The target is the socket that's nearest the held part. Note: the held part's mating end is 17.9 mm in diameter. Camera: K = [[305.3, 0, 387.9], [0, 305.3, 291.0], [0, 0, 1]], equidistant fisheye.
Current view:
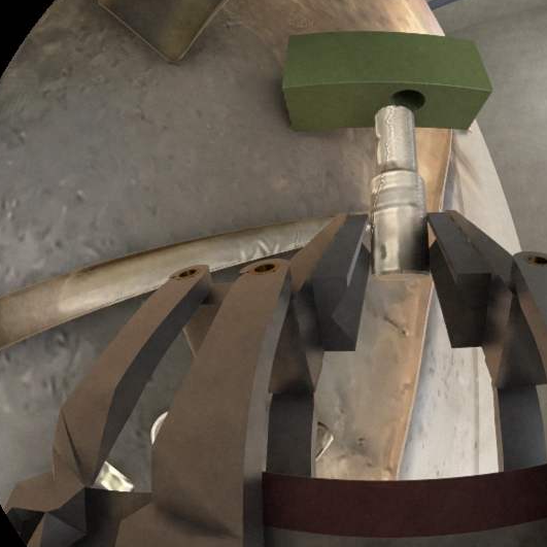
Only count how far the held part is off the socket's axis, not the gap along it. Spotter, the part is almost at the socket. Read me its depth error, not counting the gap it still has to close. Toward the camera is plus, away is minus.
+10.5 mm
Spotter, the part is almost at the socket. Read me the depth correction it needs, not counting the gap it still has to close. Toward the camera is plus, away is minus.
-10.5 mm
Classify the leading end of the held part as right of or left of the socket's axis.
Left
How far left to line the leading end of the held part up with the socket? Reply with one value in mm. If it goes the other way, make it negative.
-7.1
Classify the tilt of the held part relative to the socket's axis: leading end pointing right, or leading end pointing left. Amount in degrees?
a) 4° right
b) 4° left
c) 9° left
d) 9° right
a
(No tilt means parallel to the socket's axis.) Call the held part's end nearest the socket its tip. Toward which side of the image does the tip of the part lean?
Right
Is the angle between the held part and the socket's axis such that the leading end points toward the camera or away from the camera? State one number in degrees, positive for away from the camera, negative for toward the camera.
1
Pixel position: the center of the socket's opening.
(406, 101)
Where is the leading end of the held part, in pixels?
(394, 116)
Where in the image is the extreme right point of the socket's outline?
(425, 99)
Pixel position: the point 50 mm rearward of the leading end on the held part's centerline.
(398, 215)
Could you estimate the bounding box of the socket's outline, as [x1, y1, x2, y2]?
[388, 89, 425, 112]
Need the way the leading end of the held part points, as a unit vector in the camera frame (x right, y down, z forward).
[-0.03, -1.00, 0.09]
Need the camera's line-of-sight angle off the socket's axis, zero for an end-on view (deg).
50°
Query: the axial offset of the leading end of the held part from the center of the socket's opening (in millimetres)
17.3 mm
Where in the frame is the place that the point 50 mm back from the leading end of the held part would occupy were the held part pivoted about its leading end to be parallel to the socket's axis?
(406, 215)
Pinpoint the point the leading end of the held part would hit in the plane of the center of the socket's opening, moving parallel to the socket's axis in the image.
(390, 90)
